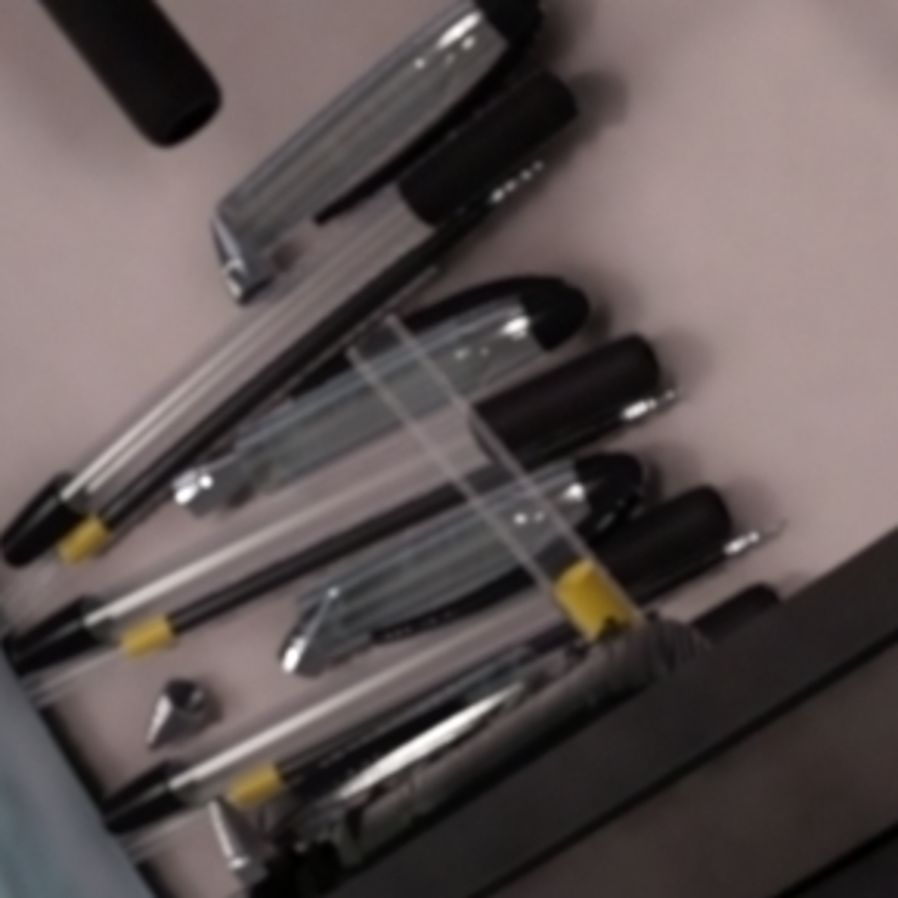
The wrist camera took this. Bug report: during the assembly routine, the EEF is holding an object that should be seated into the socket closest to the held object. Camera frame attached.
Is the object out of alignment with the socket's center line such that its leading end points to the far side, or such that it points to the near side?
Near side
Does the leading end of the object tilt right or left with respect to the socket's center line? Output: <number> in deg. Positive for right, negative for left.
0
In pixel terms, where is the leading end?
(370, 334)
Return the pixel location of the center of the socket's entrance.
(189, 121)
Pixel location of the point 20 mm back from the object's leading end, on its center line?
(502, 493)
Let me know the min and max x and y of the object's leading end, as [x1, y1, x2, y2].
[347, 315, 393, 354]
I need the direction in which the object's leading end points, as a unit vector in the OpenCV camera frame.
[-0.60, -0.72, -0.36]
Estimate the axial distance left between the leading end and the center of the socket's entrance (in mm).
28.9 mm
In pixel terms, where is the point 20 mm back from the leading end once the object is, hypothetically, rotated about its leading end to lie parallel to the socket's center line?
(505, 497)
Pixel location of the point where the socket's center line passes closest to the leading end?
(370, 340)
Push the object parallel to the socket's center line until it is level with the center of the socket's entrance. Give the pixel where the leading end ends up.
(185, 111)
